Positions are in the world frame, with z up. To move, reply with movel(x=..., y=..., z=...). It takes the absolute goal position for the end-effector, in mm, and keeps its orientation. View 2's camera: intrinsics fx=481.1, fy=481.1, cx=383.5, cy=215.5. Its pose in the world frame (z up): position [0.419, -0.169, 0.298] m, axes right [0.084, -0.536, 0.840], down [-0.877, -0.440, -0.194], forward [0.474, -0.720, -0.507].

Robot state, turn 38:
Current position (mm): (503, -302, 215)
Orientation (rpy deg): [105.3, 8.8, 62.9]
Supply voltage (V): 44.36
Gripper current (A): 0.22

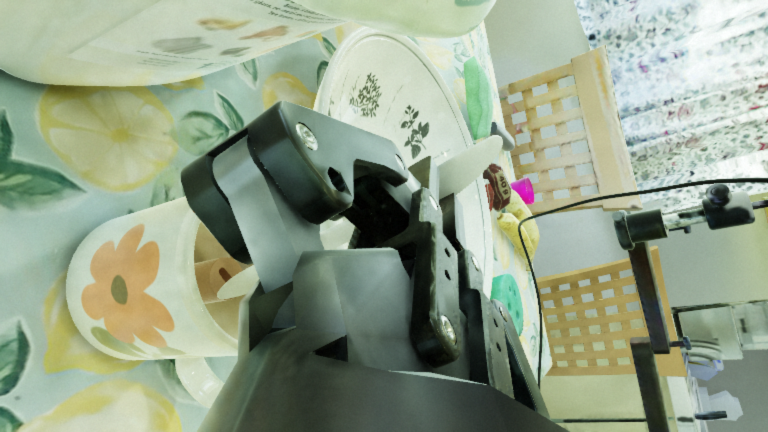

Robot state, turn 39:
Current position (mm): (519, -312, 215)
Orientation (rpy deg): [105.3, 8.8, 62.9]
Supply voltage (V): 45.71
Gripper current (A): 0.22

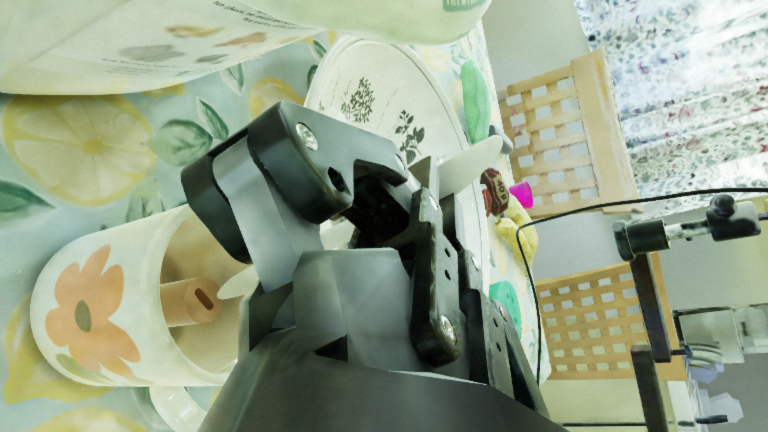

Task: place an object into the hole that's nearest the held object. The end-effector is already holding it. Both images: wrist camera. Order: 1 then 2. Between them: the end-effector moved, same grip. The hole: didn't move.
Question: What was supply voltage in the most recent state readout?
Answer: 45.71 V
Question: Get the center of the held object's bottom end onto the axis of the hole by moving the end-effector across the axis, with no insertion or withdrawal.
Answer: movel(x=519, y=-312, z=215)
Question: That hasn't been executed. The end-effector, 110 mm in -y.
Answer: movel(x=519, y=-422, z=215)
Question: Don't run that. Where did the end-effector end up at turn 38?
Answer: (503, -302, 215)
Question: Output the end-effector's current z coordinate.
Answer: 215 mm
